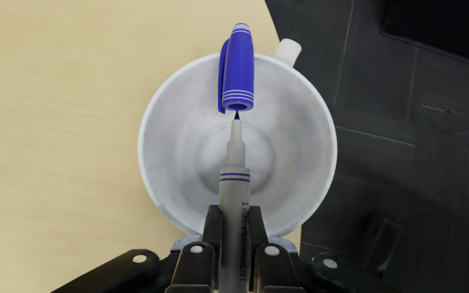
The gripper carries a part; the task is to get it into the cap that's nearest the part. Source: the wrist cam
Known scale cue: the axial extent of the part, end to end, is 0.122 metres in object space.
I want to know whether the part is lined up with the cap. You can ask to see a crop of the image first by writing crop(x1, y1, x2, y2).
crop(200, 60, 300, 160)
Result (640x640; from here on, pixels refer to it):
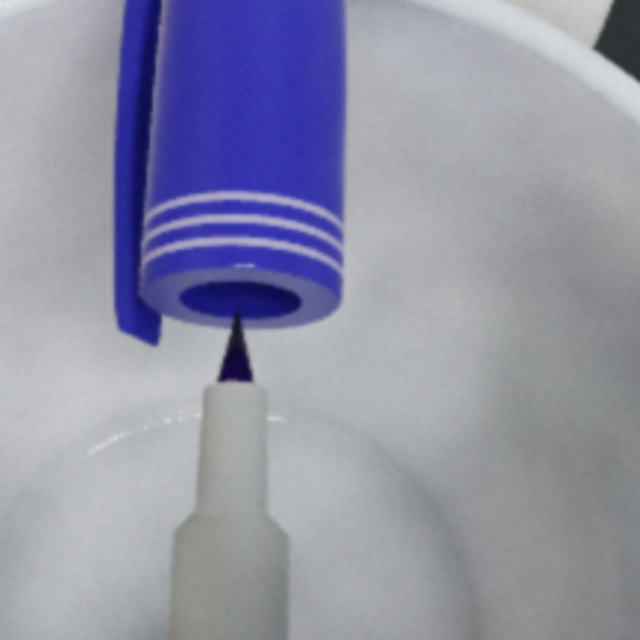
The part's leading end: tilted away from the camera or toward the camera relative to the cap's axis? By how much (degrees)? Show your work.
If it were straight, the part would be seen about 72° from end-on
It's seen about 67° from end-on
Its rear end leans 72 - 67 = 5° toward the camera, so its leading end points away from the camera
So: 5° away
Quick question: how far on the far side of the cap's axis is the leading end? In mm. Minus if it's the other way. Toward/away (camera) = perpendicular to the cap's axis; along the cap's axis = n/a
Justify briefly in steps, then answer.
Leading end at (237, 306), cap at (240, 300)
Gap along the axis ≈ 1.5 mm
Pushed straight in, it lands at (238, 289)
Its miss has a component of 10.7 px toward the camera
Scale that way ≈ 3.54 px/mm
Offset = 10.7 / 3.54 = 3.0 mm
So: -3.0
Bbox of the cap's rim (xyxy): [179, 280, 301, 319]
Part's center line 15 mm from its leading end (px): (233, 469)
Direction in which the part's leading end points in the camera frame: [0.03, -0.97, 0.25]
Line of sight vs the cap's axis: 72°
